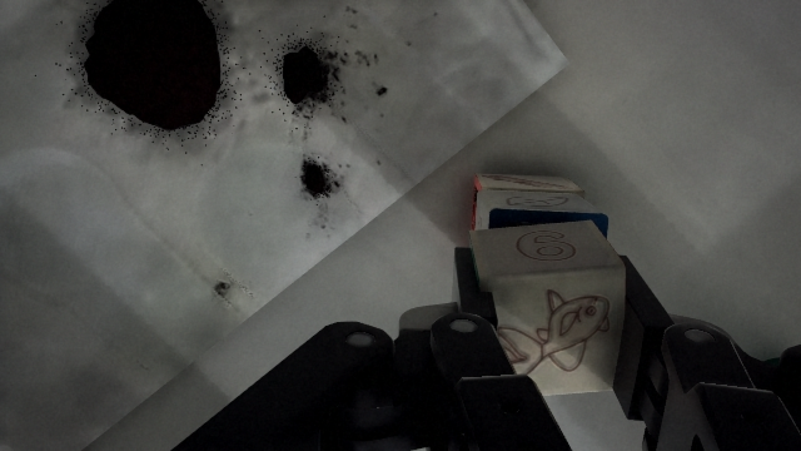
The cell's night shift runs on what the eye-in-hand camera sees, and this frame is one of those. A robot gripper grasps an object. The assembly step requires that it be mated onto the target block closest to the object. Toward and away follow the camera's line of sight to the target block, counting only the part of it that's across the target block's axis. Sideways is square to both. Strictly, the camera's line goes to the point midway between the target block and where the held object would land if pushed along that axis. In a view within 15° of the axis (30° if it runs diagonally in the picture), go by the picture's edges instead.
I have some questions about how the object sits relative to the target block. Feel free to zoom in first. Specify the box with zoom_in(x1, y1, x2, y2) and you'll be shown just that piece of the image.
zoom_in(420, 110, 730, 420)
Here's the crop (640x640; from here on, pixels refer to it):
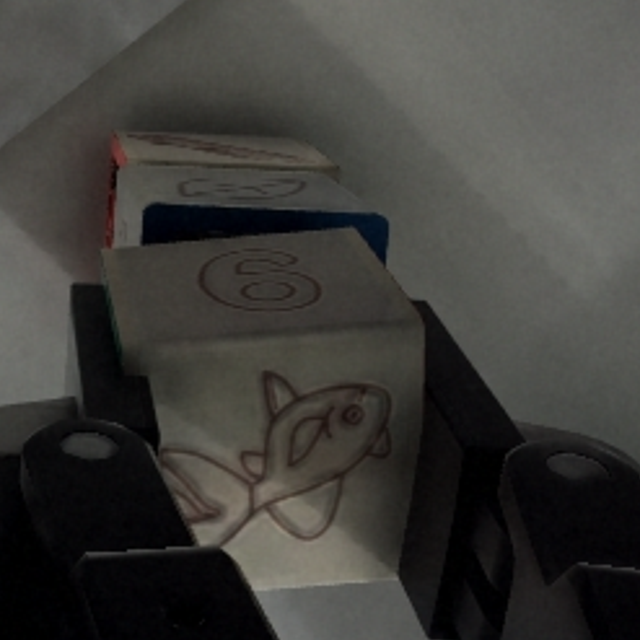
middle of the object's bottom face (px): (229, 350)
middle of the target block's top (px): (257, 326)
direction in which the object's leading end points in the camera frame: [0.01, -0.33, 0.94]
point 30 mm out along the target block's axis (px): (311, 407)
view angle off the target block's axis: 19 degrees
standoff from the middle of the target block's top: 1.8 mm
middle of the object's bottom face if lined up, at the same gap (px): (260, 330)
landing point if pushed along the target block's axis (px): (227, 346)
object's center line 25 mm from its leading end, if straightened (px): (268, 420)
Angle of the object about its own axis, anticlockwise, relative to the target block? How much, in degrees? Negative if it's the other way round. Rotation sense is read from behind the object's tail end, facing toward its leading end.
8
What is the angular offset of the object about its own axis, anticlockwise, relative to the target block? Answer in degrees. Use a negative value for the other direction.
8
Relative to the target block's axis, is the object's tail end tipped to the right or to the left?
left
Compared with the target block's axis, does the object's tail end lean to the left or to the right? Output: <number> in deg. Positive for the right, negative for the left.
-3
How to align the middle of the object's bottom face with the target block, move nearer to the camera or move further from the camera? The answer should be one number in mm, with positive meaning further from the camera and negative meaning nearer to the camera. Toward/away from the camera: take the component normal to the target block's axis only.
-0.3
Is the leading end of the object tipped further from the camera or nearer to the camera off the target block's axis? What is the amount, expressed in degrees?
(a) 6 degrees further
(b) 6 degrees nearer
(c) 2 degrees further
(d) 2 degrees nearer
b
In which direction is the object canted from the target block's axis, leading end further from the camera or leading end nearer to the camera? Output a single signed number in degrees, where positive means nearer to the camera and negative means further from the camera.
6
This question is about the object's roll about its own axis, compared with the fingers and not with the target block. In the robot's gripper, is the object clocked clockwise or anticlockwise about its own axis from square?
anticlockwise
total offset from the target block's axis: 4.4 mm
